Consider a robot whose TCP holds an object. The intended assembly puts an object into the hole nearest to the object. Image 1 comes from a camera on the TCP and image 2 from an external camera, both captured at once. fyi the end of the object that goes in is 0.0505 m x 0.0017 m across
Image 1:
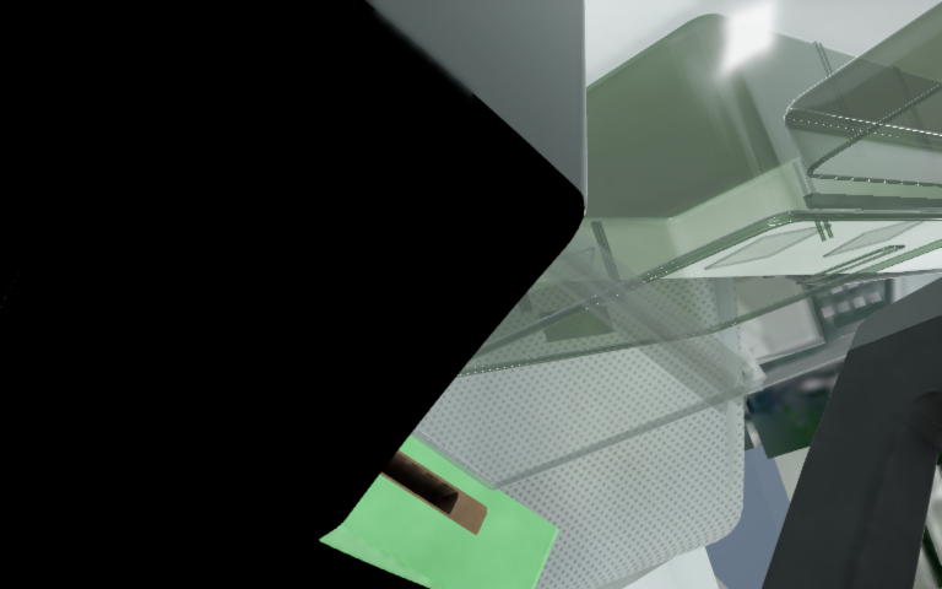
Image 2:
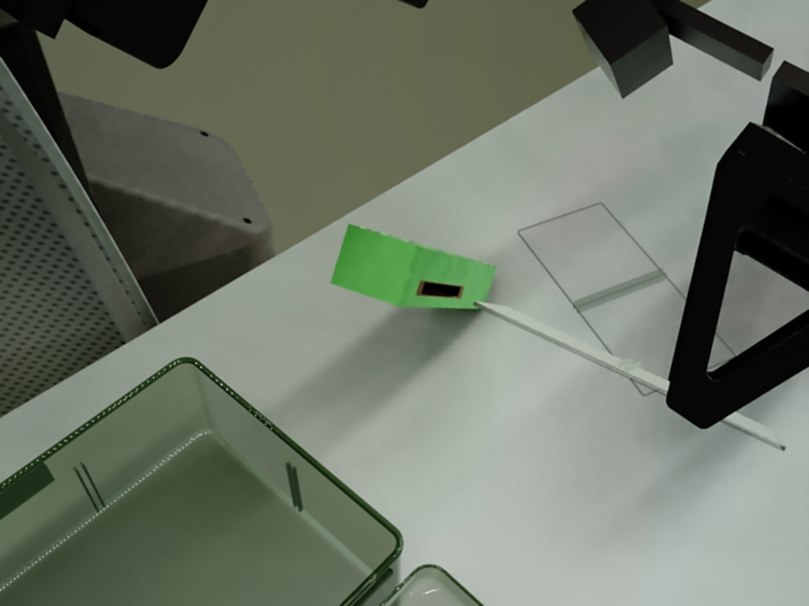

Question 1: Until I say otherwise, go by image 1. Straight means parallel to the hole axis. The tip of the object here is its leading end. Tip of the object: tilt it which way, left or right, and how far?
6° to the right

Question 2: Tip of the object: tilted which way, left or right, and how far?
6° to the left

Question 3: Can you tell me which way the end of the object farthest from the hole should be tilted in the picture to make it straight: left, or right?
Left

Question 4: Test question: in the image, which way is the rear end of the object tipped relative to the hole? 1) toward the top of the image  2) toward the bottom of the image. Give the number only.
1

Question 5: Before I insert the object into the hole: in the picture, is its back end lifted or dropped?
Lifted

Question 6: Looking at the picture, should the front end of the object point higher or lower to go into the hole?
higher
